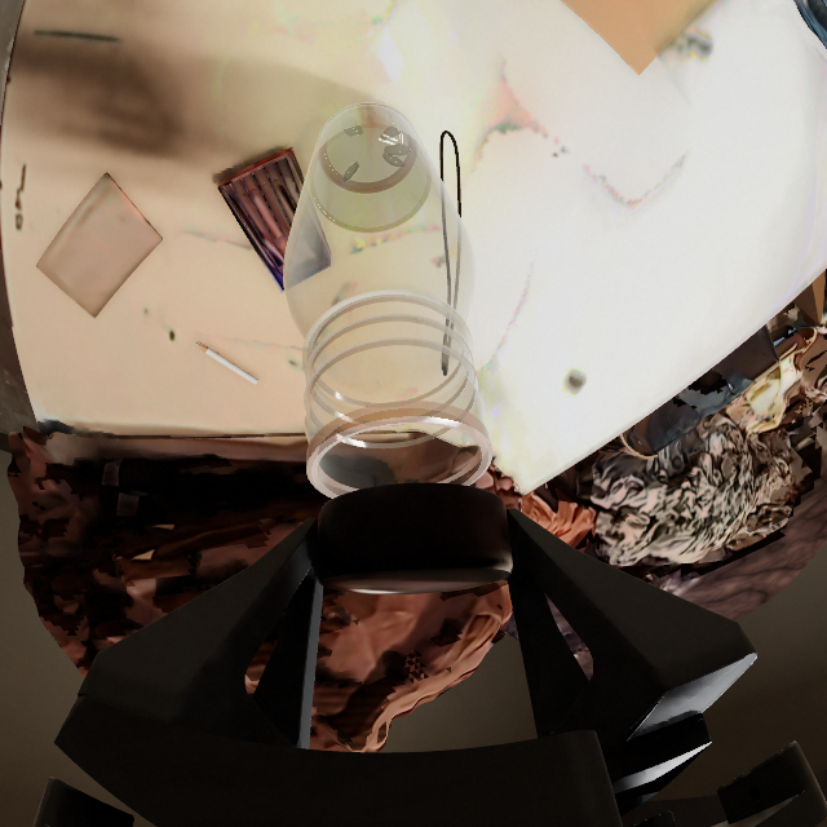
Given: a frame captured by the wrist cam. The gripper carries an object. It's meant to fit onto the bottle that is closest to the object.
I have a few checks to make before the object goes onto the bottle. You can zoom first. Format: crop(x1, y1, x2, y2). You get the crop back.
crop(260, 310, 620, 670)
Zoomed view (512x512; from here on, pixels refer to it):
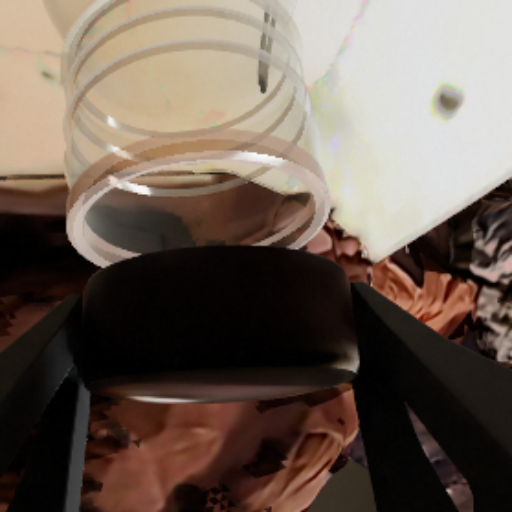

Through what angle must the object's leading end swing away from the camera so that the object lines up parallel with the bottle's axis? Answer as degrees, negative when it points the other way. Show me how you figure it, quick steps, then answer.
Leading end at x=216, y=292
20 mm back along its center line: x=221, y=389
If it were straight, that would be at x=228, y=387
The difference has a component of 1.4 px further from the camera
At about 1.0 px/mm, that's 1.4 / 1.0 = 1.4 mm
Its back end leans asin(1.4 / 20) = 4° that way, so its leading end points nearer to the camera
So: 4

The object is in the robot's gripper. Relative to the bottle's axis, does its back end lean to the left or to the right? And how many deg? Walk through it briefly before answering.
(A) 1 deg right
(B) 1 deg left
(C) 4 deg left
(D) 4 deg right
Leading end at x=216, y=292
20 mm back along its center line: x=221, y=389
If it were straight, that would be at x=228, y=387
The difference has a component of 7.7 px to the left
At about 5.22 px/mm, that's 7.7 / 5.22 = 1.5 mm
Its back end leans asin(1.5 / 20) = 4° that way, so its leading end points to the right
So: C

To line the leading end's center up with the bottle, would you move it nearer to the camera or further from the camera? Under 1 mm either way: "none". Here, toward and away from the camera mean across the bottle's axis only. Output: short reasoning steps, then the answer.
Leading end at x=216, y=292, bottle at x=200, y=231
Gap along the axis ≈ 3.6 mm
Pushed straight on, it lands at x=214, y=276
Its miss has a component of 46.2 px further from the camera
Scale that way ≈ 2.18 px/mm
Offset = 46.2 / 2.18 = 21.2 mm
So: nearer

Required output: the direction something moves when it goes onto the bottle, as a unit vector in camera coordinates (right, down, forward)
[-0.12, -0.81, 0.58]

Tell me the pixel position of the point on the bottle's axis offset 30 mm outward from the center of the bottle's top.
x=221, y=401
